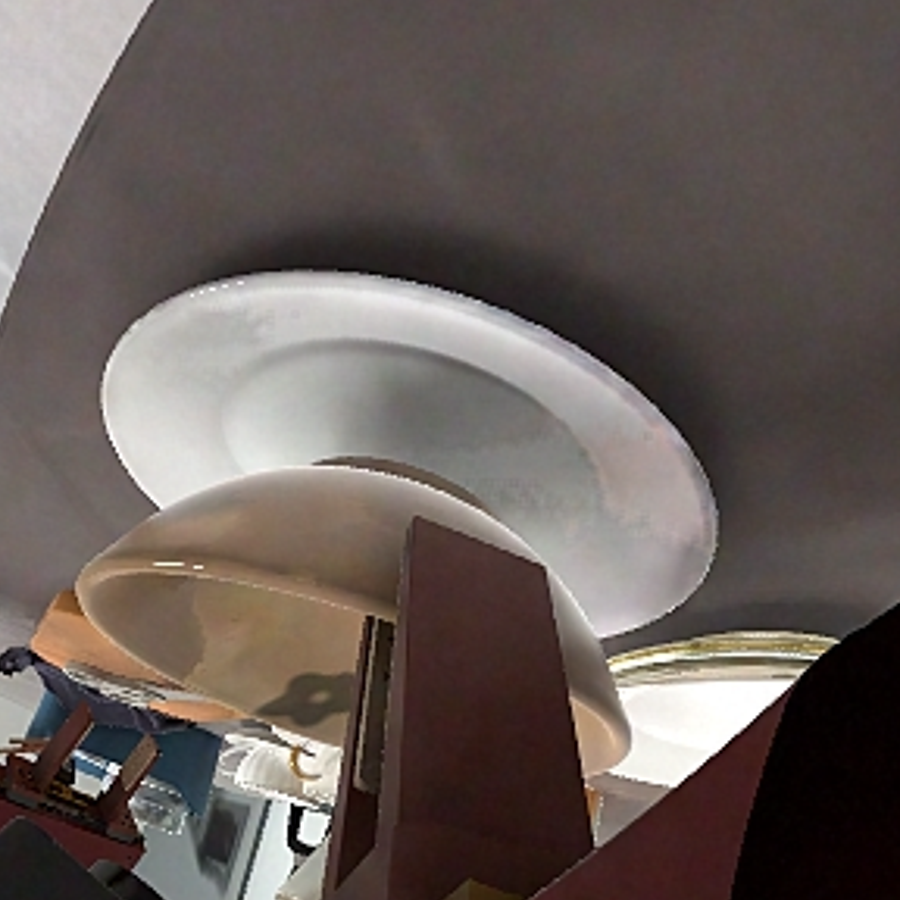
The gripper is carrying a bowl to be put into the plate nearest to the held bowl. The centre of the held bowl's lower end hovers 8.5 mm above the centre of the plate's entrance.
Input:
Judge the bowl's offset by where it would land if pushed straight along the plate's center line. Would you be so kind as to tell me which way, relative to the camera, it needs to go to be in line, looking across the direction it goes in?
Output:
Away from the camera

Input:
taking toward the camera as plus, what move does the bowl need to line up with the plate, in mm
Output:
-14.9 mm

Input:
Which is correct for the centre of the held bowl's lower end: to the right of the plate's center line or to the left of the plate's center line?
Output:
Right

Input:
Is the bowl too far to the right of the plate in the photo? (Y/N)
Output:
Y

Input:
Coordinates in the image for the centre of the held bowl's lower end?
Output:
(396, 523)

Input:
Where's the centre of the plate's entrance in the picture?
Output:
(391, 519)

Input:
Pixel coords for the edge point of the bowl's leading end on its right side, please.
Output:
(504, 557)

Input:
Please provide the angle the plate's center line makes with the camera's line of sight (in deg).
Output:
62.5

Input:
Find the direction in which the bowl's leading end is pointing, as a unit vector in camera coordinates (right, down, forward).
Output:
[0.24, -0.87, 0.42]

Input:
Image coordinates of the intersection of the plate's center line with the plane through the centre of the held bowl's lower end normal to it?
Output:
(383, 545)

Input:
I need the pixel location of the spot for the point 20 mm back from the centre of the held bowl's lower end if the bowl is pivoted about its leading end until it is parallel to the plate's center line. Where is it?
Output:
(375, 593)

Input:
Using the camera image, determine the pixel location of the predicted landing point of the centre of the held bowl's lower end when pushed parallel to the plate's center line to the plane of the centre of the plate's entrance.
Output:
(405, 496)
